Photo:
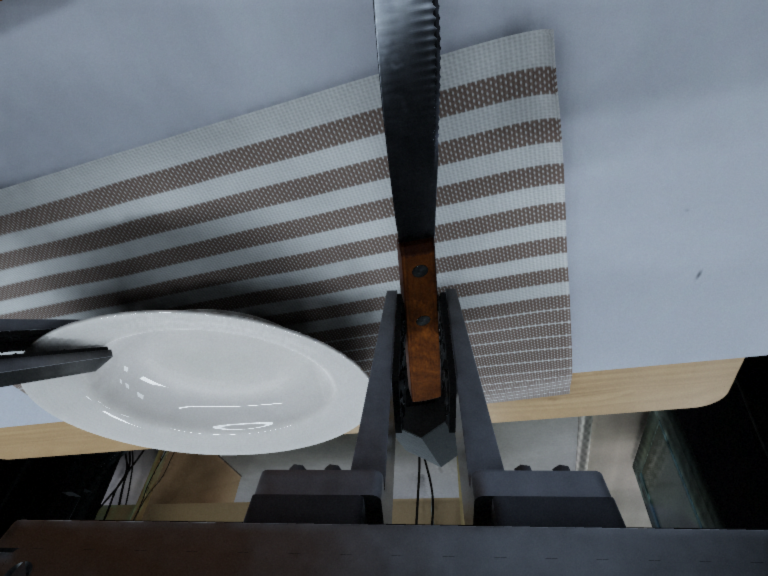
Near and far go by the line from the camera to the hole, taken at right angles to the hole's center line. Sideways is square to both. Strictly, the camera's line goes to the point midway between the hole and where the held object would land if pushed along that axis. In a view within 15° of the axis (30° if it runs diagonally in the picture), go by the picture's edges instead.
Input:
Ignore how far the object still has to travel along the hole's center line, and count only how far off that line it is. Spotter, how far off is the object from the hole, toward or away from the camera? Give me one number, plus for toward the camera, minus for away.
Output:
+3.4 mm

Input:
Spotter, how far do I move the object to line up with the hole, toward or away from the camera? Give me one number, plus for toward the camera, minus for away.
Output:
-3.4 mm

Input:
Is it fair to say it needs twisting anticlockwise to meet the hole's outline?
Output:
No

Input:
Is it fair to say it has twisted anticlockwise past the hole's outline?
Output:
Yes

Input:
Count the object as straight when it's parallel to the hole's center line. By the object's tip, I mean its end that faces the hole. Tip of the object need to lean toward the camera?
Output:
Yes

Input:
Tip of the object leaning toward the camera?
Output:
No

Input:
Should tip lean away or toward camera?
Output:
toward

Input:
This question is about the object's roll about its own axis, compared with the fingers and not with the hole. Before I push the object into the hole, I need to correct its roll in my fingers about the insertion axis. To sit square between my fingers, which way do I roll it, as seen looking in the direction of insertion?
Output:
Clockwise

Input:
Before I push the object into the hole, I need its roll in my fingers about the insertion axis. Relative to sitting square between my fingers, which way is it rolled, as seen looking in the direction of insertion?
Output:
Counterclockwise

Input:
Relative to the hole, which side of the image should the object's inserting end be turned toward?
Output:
Right

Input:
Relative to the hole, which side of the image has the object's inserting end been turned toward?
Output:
Left

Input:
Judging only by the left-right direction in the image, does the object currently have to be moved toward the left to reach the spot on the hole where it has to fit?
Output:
Yes
